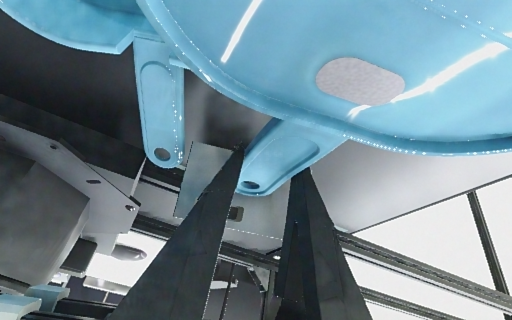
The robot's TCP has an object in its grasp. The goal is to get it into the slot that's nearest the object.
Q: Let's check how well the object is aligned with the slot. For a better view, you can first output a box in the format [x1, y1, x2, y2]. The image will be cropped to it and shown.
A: [180, 60, 360, 240]
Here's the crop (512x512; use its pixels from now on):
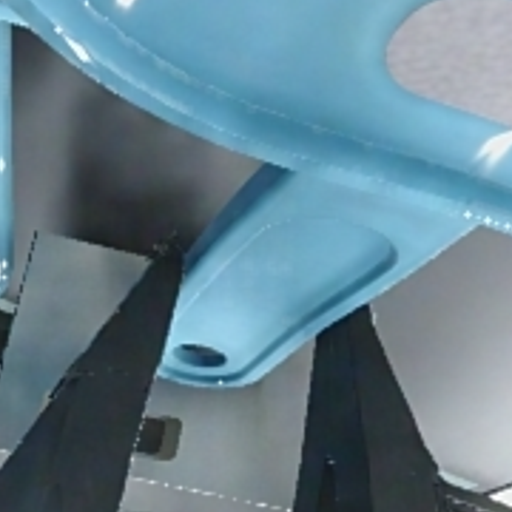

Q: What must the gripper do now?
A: Tilt the object's rear end 12 degrees to the left and 12 degrees toward the bottom of the picture, pivoting on its leading end. Shift the object 0.0138 m to the left and 0.0122 m toward the bottom of the picture. Then slide it straight in.
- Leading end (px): [178, 368]
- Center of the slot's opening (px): [110, 427]
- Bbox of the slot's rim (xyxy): [33, 388, 184, 465]
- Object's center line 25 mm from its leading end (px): [220, 330]
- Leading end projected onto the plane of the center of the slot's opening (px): [177, 368]
